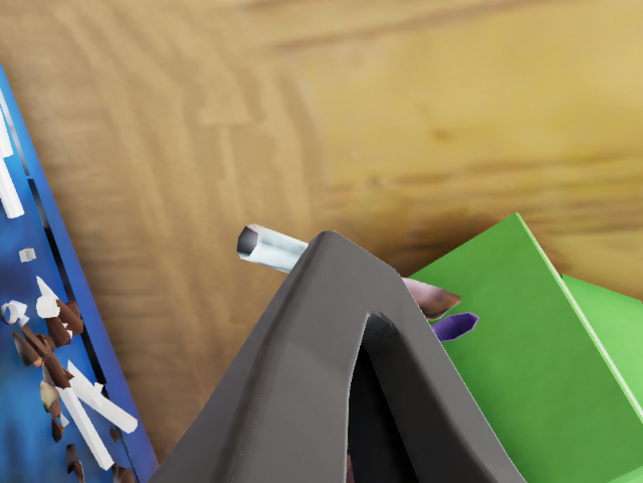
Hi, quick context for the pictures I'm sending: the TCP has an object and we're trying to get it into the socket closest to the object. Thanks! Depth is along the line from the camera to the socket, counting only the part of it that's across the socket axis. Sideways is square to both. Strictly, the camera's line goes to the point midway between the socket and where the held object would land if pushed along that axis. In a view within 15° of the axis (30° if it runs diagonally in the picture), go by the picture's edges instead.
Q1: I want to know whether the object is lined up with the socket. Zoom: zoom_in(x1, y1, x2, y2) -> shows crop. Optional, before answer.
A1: zoom_in(390, 240, 510, 360)
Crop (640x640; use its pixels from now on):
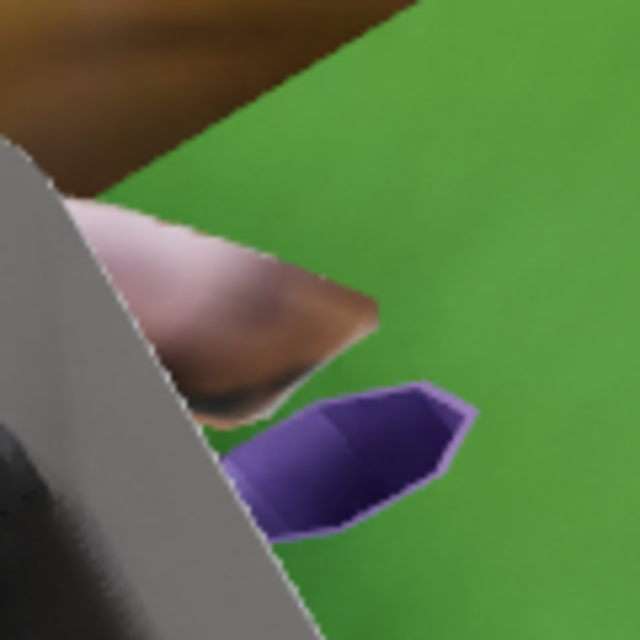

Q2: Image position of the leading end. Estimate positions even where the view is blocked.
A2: [318, 376]

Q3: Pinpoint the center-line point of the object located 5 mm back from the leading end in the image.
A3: [215, 340]

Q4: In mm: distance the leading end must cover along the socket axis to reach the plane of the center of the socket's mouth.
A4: 3 mm

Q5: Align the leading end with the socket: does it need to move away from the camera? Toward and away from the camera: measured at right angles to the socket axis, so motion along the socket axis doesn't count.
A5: no

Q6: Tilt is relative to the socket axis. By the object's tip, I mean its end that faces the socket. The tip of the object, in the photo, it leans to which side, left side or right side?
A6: right

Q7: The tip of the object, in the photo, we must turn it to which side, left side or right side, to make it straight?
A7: left

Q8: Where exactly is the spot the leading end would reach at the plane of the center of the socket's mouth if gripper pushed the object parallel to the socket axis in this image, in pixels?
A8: [356, 419]

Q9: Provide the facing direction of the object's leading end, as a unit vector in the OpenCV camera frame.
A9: [0.74, 0.27, 0.62]

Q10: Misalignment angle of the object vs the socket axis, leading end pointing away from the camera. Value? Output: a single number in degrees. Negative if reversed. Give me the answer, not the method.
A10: 7

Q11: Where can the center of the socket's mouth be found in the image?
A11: [328, 465]
